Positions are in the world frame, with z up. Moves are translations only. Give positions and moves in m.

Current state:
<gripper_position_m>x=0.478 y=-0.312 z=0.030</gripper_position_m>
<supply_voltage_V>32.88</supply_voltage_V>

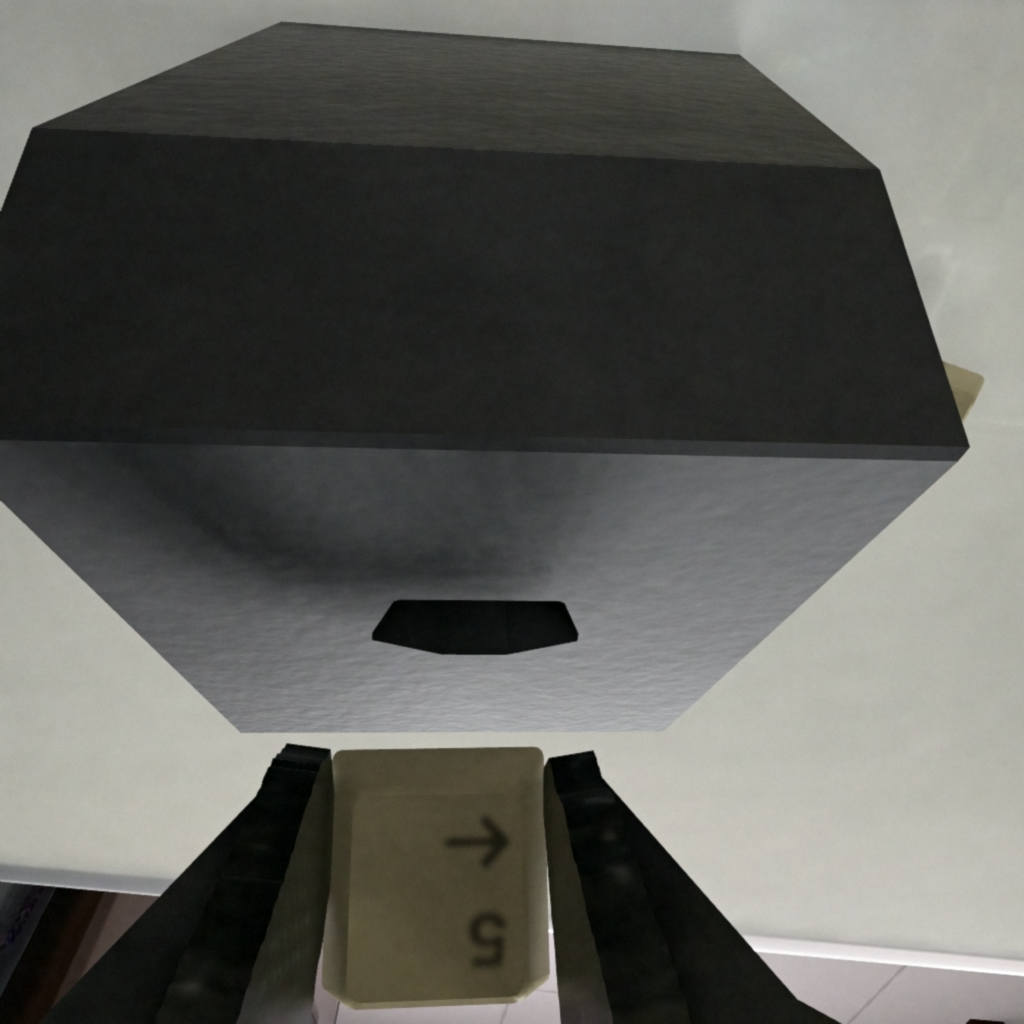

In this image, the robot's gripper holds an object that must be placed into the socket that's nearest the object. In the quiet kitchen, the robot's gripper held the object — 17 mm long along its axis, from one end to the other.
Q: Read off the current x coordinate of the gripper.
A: 0.478 m
